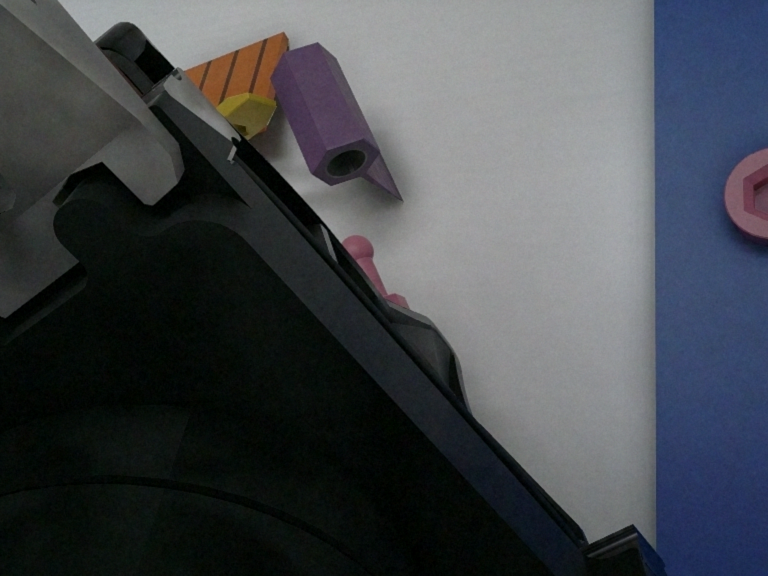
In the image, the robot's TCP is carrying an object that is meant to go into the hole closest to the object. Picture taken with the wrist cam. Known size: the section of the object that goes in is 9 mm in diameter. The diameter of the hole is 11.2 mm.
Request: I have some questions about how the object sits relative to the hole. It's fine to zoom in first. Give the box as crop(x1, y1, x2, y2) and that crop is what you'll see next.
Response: crop(220, 110, 430, 320)
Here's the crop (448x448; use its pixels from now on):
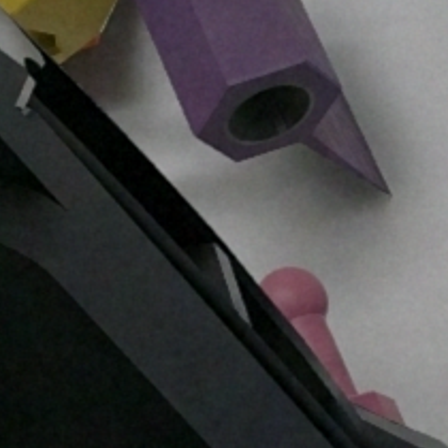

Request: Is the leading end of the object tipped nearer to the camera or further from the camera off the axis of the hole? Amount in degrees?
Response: Nearer, 1.0°

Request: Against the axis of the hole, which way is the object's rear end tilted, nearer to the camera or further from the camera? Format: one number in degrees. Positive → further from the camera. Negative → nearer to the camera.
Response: 1.0

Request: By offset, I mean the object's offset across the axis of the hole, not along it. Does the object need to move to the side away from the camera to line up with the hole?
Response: Yes

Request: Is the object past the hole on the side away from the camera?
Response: No

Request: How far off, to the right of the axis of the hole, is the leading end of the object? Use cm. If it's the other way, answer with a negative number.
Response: -0.71

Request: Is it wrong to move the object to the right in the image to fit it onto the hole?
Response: No

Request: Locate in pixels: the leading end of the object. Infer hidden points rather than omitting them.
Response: [277, 273]

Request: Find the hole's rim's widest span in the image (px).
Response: 87 px

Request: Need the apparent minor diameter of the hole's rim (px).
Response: 47 px

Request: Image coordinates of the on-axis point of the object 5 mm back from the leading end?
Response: [292, 307]

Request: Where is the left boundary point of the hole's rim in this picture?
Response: [229, 131]

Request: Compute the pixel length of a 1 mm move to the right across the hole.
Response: 7.8

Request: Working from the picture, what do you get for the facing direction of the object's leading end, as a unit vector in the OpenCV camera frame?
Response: [-0.37, -0.84, 0.39]

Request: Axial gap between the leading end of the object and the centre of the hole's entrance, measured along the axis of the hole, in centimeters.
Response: 2.44 cm

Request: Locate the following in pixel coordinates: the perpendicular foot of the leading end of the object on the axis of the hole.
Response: [339, 268]

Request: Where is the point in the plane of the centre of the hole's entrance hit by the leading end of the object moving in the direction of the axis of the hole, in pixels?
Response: [208, 115]
